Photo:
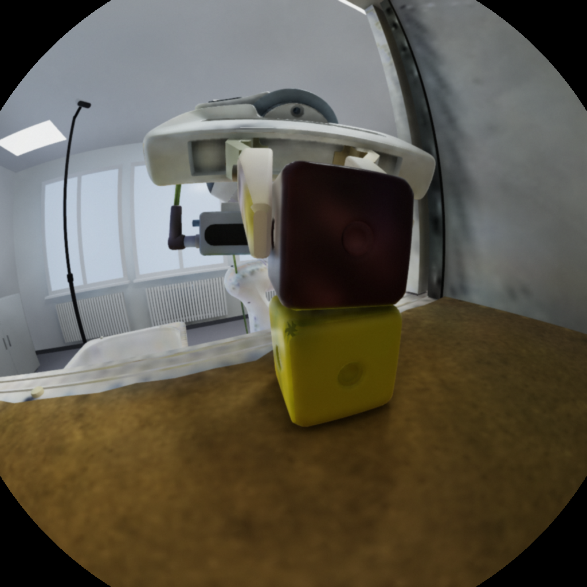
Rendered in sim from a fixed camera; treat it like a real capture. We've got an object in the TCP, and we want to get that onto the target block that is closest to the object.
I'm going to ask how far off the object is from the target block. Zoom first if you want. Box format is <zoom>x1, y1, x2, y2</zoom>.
<zoom>240, 120, 460, 340</zoom>
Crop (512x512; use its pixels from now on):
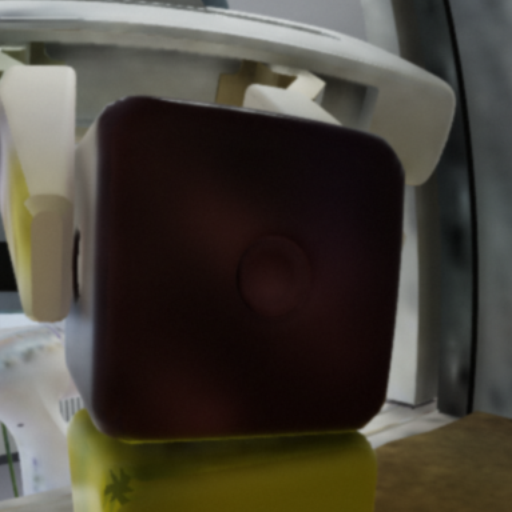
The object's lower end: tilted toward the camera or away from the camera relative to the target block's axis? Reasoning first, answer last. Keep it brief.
If it were straight, the object would be seen about 76° from end-on
It's seen about 75° from end-on
Its top leans 76 - 75 = 1° toward the camera, so its lower end points away from the camera
So: Away
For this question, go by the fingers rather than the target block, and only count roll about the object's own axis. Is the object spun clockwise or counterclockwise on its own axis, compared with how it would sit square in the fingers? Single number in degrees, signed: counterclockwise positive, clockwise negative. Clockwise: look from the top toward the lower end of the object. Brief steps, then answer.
Across its lower end, its midline runs from (79, 404) to (315, 398)
Square in the fingers, that would run from (78, 401) to (320, 401)
So it's rolled about 5° counterclockwise
So: 5
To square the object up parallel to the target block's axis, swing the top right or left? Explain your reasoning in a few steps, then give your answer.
Lower end at (206, 401)
30 mm back along its center line: (217, 177)
If it were straight, that would be at (199, 178)
The difference has a component of 18.3 px right
At about 7.69 px/mm, that's 18.3 / 7.69 = 2.4 mm
Its top leans asin(2.4 / 30) = 5° that way, so its lower end points left
So: Left
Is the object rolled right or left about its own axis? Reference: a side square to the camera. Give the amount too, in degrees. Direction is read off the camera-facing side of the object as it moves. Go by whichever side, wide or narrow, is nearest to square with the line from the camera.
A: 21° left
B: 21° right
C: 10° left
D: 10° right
B
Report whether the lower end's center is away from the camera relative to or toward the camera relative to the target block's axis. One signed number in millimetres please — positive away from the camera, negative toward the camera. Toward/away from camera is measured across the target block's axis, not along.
-0.2
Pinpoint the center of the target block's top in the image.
(208, 417)
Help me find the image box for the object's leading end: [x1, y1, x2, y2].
[66, 372, 384, 452]
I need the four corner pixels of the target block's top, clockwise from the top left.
(70, 402), (262, 384), (382, 435), (115, 474)
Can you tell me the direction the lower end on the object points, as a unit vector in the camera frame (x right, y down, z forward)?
[-0.03, 0.96, 0.27]
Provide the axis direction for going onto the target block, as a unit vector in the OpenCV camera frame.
[0.05, 0.97, 0.24]
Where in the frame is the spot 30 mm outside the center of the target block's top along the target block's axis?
(202, 195)
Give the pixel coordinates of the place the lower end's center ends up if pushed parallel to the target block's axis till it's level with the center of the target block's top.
(206, 417)
